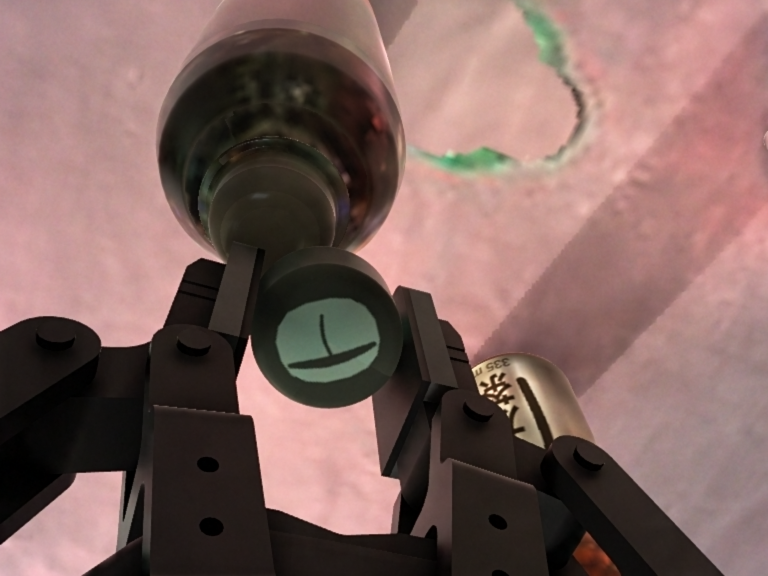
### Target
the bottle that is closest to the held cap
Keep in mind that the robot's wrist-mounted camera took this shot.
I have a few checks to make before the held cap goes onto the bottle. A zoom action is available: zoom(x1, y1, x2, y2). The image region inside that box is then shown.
zoom(80, 120, 440, 480)
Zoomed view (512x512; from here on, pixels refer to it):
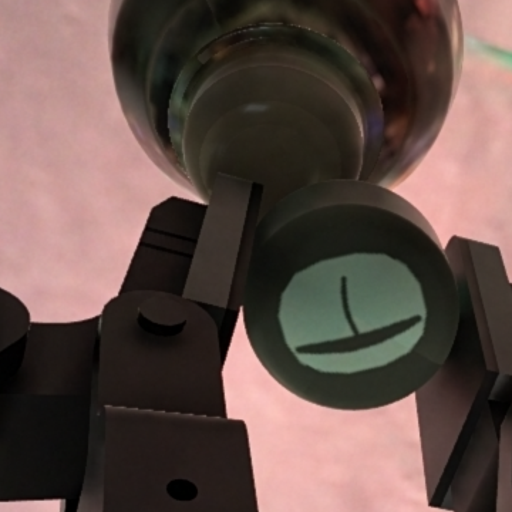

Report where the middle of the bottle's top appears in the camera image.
(270, 168)

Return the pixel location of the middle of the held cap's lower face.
(345, 275)

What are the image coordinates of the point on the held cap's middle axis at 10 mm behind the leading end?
(349, 300)

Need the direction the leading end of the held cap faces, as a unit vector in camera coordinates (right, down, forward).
[-0.13, -0.31, 0.94]

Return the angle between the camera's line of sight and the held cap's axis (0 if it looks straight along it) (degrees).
20

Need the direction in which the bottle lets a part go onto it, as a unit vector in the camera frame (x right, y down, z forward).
[-0.05, -0.48, 0.88]

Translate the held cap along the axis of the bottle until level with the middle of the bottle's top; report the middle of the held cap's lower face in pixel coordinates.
(346, 254)

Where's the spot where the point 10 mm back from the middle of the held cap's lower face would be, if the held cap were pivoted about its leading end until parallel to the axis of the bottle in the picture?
(344, 312)

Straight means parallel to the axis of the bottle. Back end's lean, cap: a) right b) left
a

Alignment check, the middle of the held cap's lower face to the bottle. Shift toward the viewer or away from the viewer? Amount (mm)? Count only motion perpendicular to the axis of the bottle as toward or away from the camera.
12.6 mm toward

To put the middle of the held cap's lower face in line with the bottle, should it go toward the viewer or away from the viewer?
toward

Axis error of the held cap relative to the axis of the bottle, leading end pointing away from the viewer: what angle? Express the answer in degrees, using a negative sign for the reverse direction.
11

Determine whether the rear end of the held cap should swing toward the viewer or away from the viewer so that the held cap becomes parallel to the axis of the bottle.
away
